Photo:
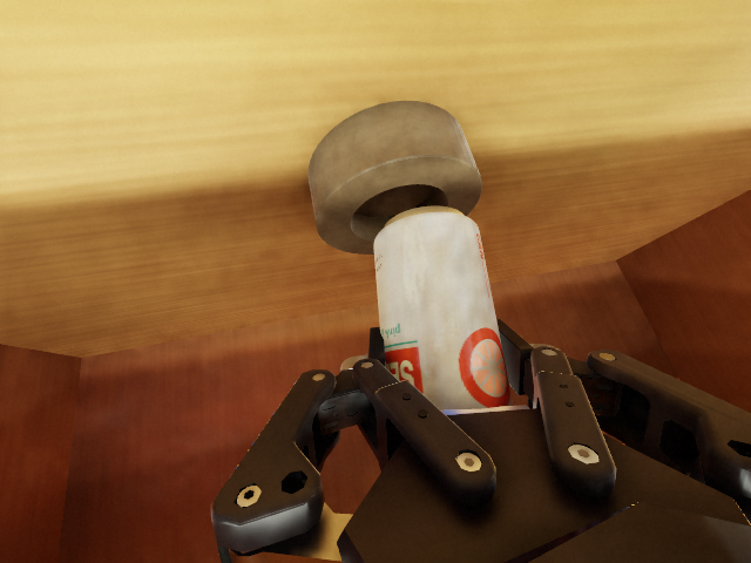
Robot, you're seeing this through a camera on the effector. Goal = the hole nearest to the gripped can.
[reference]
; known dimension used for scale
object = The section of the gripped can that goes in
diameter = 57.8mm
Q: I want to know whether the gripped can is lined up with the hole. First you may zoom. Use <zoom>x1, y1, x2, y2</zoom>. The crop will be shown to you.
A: <zoom>230, 0, 690, 460</zoom>
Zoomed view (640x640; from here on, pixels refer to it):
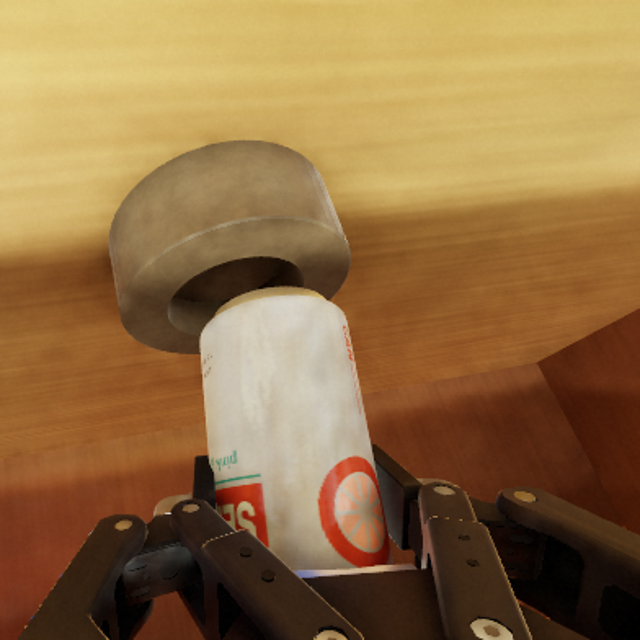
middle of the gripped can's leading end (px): (269,316)
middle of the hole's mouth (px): (235,302)
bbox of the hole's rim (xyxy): [168, 256, 303, 336]
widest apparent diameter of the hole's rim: 141 px
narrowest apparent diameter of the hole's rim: 71 px
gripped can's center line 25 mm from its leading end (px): (276,373)
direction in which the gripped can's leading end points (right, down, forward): [-0.07, -0.95, 0.30]
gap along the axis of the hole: 0.015 m
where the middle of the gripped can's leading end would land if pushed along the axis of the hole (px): (259,284)

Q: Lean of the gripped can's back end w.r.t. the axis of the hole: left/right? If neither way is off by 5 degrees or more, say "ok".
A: left

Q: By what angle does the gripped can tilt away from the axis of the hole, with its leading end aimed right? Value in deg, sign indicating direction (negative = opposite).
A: 8

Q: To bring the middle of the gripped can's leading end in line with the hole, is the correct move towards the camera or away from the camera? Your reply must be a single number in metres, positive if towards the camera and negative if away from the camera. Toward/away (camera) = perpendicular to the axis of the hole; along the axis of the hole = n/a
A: -0.008

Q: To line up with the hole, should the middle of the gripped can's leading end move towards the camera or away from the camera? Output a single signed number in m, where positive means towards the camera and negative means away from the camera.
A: -0.008
